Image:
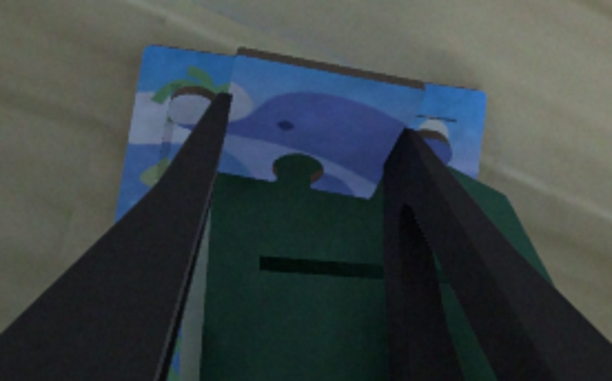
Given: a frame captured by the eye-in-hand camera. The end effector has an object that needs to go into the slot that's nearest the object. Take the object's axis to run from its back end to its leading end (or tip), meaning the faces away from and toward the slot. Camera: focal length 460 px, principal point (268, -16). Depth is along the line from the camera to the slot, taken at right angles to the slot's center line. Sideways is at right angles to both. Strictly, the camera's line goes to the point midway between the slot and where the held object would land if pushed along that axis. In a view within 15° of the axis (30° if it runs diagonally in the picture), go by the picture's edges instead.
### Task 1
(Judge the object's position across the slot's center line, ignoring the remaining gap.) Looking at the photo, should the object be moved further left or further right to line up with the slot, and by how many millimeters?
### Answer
Further right, 30 mm
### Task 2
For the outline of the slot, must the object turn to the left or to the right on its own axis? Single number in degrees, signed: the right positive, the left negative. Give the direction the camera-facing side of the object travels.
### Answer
+6.2
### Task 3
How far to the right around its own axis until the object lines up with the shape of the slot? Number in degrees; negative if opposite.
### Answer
+6.2
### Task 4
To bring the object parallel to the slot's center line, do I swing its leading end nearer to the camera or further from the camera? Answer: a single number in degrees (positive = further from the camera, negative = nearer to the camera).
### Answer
-4.2
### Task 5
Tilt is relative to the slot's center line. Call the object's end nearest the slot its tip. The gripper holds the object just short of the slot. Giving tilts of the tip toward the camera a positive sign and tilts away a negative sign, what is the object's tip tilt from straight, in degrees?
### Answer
-4.2°
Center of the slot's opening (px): (392, 272)
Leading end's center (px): (292, 180)
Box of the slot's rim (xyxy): [259, 255, 517, 289]
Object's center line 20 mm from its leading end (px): (310, 129)
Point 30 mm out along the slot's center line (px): (440, 196)
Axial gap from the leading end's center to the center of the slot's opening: 11 mm
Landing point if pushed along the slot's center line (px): (282, 206)
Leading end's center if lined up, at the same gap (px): (408, 247)
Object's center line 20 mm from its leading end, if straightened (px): (312, 124)
